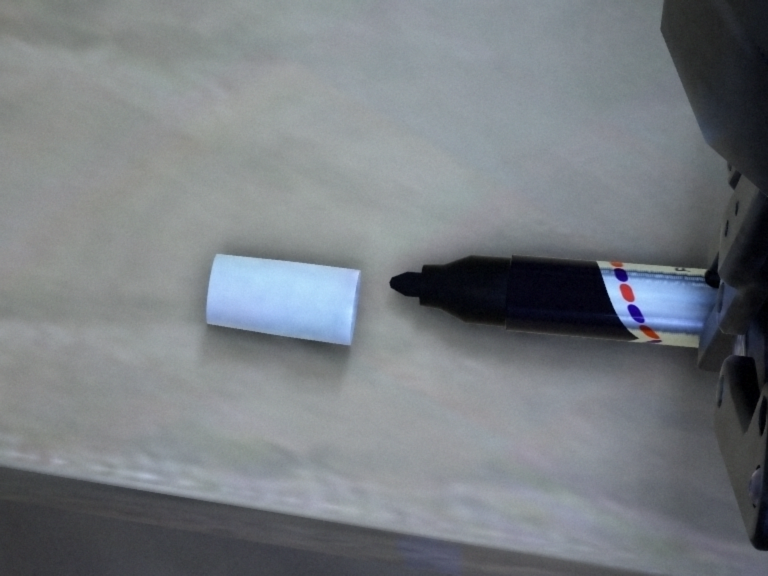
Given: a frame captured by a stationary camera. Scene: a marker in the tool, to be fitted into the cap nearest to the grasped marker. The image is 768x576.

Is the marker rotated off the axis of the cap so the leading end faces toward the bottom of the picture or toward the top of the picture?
down
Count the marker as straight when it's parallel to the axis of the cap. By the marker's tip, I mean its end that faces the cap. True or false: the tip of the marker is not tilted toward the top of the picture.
True
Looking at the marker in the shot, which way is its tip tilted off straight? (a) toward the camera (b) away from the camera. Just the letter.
b
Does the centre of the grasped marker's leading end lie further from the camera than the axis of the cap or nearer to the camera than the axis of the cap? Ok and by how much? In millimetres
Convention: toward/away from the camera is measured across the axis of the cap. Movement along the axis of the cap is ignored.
Hard to tell from this view: somewhere between 5 mm nearer and 9 mm further. I'd look again from closer, or from another side.
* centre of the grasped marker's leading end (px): (389, 282)
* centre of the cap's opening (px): (355, 307)
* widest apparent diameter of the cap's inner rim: 74 px
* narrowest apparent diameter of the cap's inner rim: 4 px
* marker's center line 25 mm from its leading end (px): (518, 293)
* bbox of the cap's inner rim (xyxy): [349, 271, 360, 344]
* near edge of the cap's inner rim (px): (353, 307)
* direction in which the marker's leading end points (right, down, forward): [-0.99, -0.08, 0.12]
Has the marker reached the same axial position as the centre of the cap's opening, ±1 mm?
no
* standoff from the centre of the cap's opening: 6 mm
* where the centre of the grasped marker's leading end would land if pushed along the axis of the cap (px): (360, 278)
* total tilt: 5.5°
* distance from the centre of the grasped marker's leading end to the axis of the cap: 8 mm
